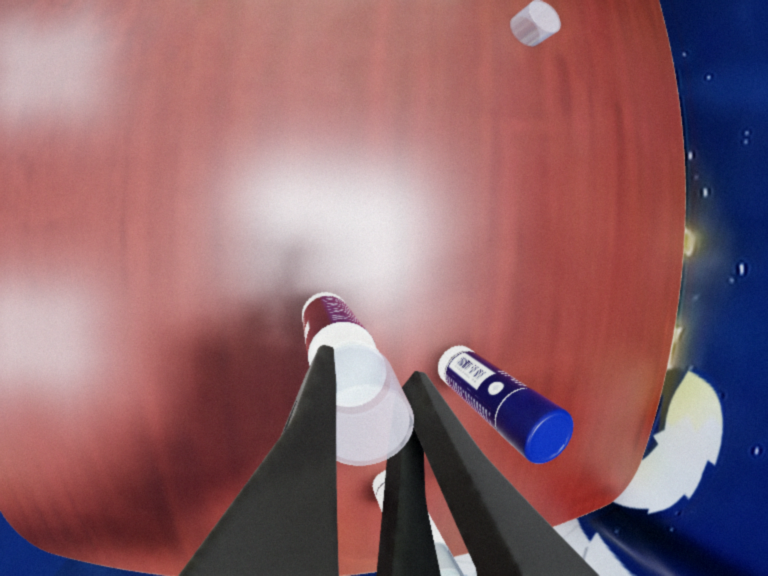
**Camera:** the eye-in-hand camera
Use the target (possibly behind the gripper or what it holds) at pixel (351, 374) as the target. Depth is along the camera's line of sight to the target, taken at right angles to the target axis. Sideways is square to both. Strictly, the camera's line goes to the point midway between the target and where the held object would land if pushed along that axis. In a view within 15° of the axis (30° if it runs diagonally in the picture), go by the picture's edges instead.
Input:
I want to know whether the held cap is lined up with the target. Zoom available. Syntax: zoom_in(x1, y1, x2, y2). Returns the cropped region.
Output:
zoom_in(250, 320, 420, 490)
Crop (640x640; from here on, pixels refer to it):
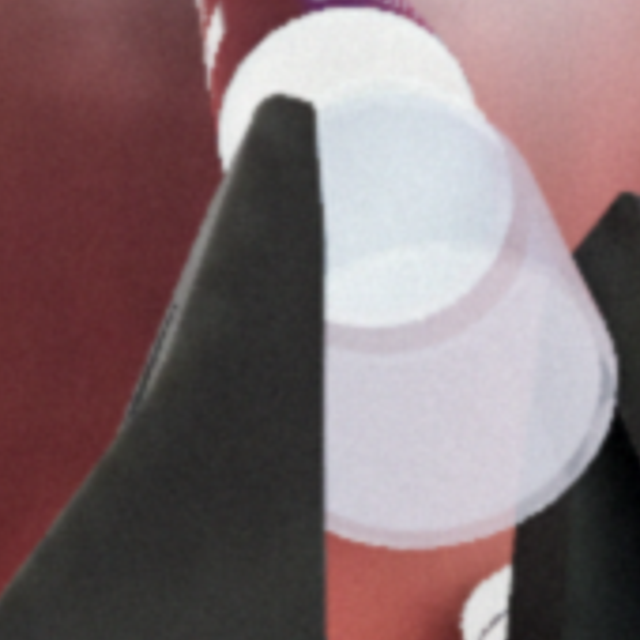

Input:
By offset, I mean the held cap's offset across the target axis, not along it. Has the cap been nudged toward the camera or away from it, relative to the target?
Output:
Away from it

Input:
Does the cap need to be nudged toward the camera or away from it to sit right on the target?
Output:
Toward it

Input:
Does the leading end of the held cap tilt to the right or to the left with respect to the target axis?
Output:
right

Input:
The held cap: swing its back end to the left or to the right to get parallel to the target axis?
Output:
right

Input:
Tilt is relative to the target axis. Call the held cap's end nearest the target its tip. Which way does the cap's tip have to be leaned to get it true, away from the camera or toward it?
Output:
Away
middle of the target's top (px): (381, 206)
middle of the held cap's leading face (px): (389, 235)
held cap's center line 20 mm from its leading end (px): (423, 371)
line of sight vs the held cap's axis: 29°
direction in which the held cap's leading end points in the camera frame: [-0.19, -0.25, 0.95]
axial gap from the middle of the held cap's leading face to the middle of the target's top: 2.3 mm
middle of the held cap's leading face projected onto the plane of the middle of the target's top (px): (385, 225)
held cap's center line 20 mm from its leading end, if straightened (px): (438, 344)
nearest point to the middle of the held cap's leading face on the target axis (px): (385, 217)
